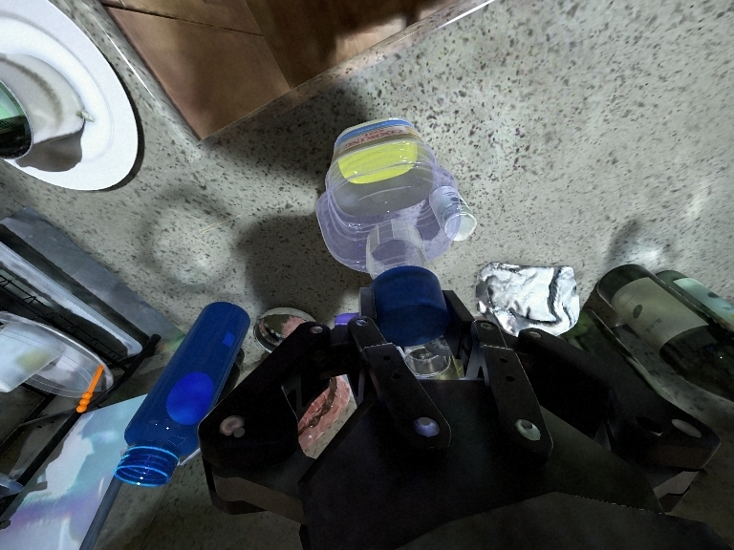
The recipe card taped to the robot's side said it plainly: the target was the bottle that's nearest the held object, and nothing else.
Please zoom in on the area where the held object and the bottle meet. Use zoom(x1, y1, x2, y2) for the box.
zoom(310, 190, 440, 320)
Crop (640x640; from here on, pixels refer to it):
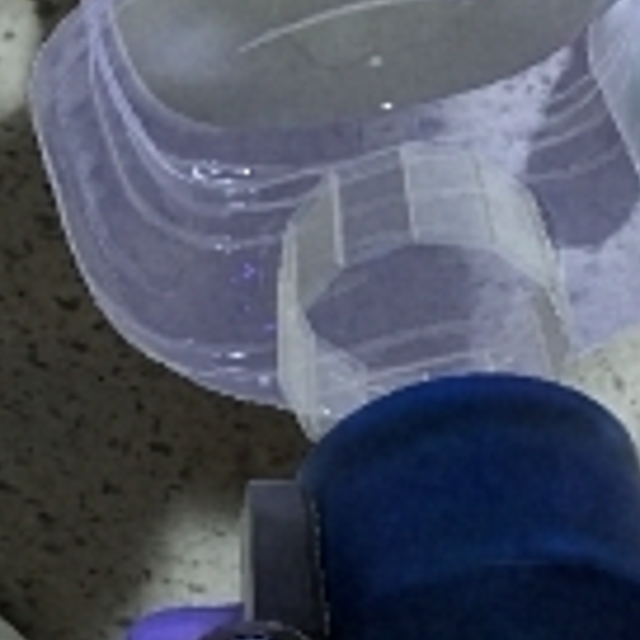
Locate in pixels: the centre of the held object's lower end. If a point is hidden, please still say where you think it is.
(463, 489)
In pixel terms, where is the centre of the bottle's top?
(427, 363)
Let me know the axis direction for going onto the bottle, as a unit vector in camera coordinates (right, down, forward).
[0.00, -0.60, 0.80]
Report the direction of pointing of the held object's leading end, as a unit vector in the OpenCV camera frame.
[-0.05, -0.74, 0.67]
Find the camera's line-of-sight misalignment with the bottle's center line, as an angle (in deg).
35°
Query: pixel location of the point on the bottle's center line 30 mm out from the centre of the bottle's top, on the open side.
(450, 528)
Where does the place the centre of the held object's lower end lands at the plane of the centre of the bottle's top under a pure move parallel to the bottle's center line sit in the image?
(456, 443)
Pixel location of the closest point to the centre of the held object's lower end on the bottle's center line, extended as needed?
(433, 407)
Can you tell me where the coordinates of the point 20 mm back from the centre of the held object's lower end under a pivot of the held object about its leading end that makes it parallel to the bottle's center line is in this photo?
(482, 606)
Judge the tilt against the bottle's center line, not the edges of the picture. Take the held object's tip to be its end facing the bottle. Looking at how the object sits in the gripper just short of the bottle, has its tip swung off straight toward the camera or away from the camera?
Its tip has swung 11° toward the camera.
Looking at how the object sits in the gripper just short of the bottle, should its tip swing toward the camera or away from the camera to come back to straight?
Its tip should swing 11° away from the camera.
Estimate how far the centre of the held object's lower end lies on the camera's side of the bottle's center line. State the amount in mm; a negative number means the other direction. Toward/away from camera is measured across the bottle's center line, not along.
-12.7
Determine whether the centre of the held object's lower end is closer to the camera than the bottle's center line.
No
